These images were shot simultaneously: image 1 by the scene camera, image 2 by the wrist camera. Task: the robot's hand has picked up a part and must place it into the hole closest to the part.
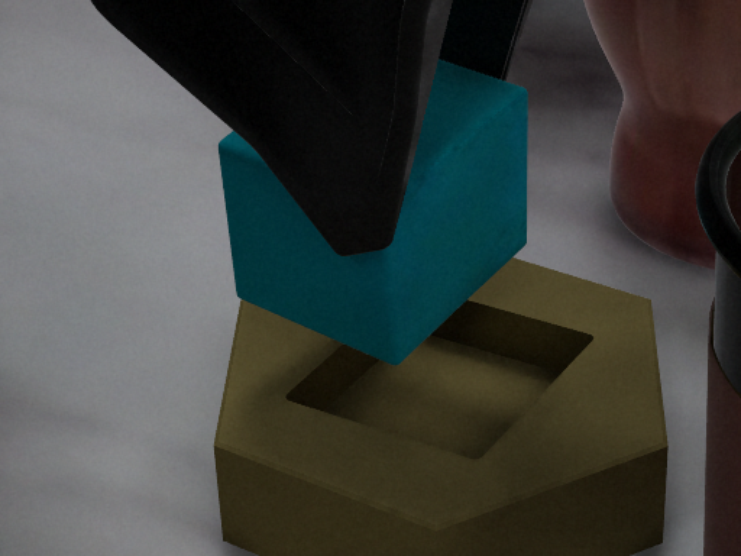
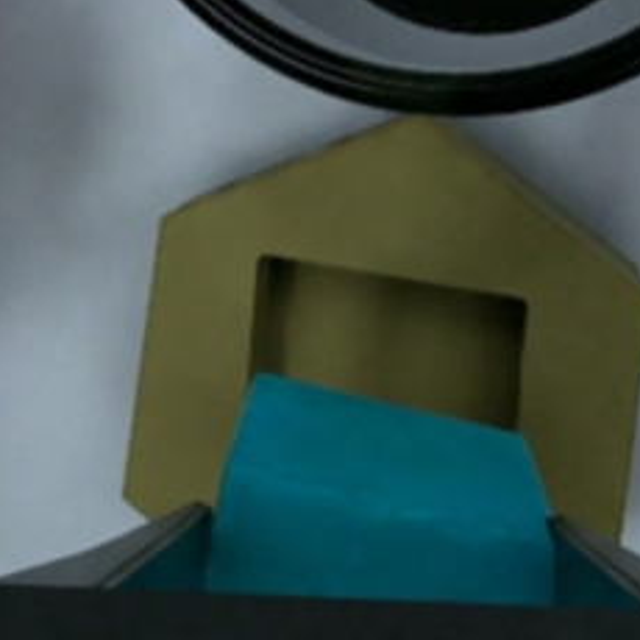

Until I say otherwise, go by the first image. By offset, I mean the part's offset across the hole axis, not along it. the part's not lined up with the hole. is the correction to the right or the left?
to the right
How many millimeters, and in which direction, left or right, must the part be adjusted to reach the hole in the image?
11.3 mm, right
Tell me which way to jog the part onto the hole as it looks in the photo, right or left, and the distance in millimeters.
Right, 11.3 millimeters
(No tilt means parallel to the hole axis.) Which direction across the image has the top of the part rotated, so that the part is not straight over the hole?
Left
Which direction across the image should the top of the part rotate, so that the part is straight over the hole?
Right
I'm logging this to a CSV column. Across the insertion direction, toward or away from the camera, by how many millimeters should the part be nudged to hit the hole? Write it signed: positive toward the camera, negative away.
5.0
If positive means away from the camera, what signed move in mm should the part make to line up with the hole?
-5.0 mm
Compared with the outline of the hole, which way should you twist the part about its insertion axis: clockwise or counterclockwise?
Twist it counterclockwise.
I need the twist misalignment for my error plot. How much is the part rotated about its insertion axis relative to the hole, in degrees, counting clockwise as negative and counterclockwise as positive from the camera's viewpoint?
-6°
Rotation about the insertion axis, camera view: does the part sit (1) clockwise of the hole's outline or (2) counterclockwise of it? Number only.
1
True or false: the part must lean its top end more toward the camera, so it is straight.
False
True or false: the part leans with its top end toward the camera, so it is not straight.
True
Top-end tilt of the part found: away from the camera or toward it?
The top end is tilted 8° toward the camera.
